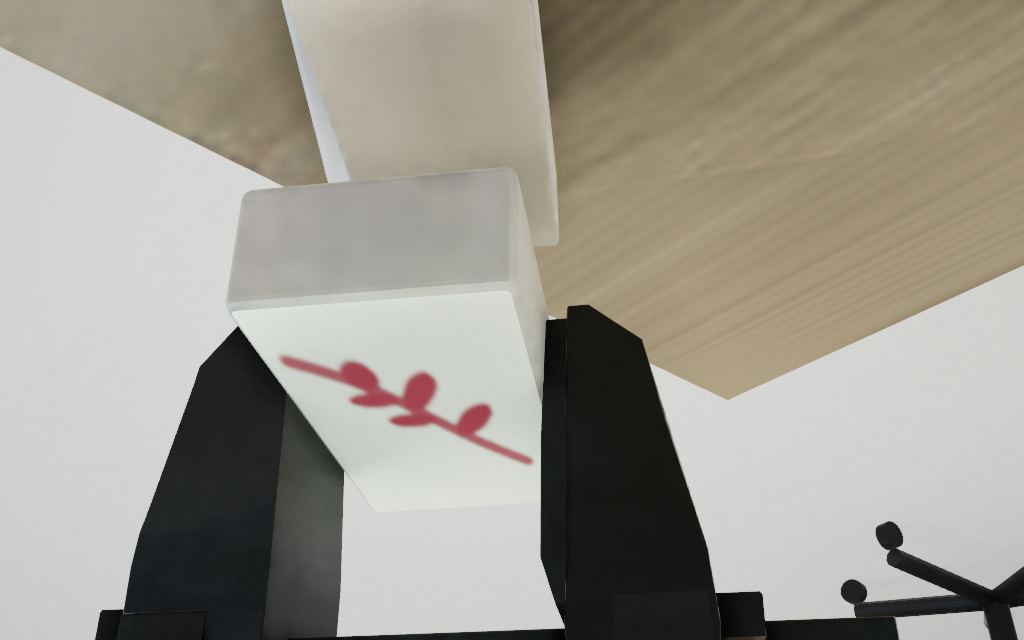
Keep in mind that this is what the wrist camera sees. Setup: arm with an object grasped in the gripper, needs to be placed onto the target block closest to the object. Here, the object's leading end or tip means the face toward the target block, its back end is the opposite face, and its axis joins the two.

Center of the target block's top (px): [436, 123]
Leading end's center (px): [433, 317]
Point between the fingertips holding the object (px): [437, 350]
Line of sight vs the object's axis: 60.1°
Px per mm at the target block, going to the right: 7.4
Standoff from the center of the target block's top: 26.1 mm
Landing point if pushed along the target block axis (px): [439, 164]

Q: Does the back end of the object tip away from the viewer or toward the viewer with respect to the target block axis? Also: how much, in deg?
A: Away, 2.9°

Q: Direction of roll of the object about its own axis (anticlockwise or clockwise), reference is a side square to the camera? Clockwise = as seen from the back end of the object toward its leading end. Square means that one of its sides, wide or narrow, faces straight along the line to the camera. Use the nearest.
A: Anticlockwise

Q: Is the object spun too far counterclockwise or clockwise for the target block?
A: Counterclockwise

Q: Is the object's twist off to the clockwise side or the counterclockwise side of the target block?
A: counterclockwise

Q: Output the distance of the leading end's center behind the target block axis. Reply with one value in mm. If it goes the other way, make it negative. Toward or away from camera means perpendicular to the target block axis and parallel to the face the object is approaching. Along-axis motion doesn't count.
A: 8.3

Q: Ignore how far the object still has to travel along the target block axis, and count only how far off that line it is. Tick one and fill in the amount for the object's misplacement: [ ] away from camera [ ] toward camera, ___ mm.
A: Away from camera, 8.3 mm

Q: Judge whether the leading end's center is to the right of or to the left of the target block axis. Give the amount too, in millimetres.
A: Right, 0.6 mm

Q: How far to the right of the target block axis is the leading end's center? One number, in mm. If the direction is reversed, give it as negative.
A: 0.6
